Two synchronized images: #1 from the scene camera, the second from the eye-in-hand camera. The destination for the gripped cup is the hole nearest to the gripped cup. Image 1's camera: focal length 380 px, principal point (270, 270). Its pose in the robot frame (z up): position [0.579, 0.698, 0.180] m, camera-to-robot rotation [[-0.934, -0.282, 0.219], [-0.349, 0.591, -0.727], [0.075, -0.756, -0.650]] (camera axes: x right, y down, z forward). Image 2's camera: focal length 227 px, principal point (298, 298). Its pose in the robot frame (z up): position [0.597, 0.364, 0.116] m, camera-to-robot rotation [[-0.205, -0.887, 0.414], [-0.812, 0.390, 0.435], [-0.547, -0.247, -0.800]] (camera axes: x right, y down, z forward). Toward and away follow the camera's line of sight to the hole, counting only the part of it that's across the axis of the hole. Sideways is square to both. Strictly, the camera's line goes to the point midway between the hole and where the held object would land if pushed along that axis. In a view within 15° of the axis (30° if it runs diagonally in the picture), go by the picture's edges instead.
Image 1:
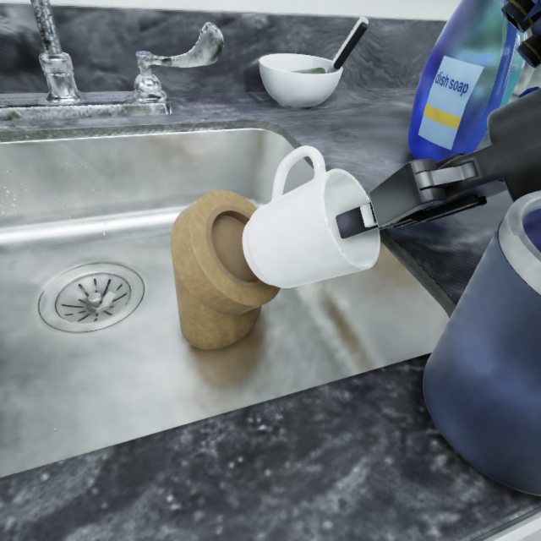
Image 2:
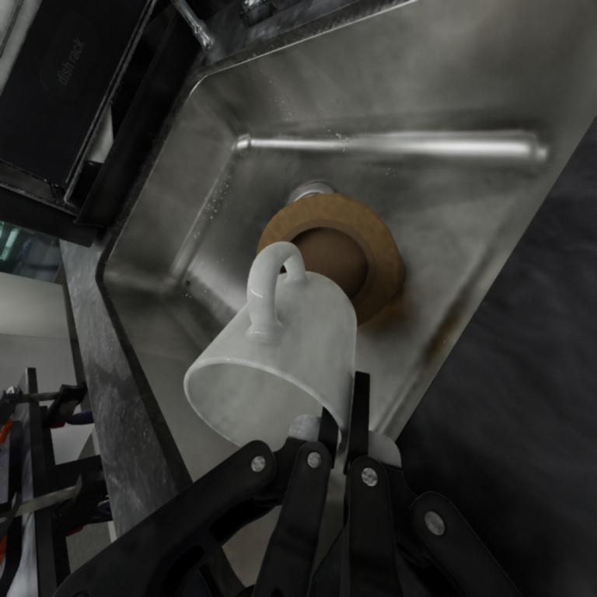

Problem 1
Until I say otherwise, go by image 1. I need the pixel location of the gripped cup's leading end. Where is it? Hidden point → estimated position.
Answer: (268, 250)

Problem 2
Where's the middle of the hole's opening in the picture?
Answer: (242, 245)

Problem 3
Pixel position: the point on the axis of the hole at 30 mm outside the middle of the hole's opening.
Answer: (263, 233)

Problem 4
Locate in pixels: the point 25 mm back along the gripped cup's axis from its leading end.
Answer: (288, 242)

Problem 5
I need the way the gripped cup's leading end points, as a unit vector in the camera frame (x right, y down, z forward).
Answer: [-0.72, 0.24, 0.65]

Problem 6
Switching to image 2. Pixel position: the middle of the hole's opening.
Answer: (322, 272)

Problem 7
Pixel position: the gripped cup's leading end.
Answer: (307, 308)

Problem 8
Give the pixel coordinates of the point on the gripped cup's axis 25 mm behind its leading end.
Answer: (298, 329)

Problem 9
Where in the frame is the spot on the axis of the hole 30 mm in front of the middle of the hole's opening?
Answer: (315, 286)

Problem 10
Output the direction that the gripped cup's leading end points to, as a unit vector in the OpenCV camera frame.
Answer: [0.27, -0.54, 0.80]

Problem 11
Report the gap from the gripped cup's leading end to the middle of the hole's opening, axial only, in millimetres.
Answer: 32.6

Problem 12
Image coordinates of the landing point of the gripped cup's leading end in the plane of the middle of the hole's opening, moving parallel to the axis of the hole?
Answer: (315, 290)

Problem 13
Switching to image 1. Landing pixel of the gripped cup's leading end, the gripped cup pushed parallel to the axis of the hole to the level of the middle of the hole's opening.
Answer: (244, 263)

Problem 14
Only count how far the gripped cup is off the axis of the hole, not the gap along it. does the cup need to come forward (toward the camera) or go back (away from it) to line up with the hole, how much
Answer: back, 10.0 mm

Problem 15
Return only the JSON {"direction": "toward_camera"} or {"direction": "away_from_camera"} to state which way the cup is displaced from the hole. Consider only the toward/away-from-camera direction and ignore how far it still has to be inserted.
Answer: {"direction": "toward_camera"}

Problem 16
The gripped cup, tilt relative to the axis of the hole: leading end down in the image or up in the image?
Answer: Up

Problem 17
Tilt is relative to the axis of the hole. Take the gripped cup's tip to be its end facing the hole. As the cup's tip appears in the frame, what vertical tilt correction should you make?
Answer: Tip tilted down

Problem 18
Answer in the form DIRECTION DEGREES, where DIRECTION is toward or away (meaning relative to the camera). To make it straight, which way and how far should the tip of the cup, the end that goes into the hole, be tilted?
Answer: toward 3

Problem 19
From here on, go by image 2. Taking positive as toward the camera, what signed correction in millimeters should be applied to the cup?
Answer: +18.4 mm
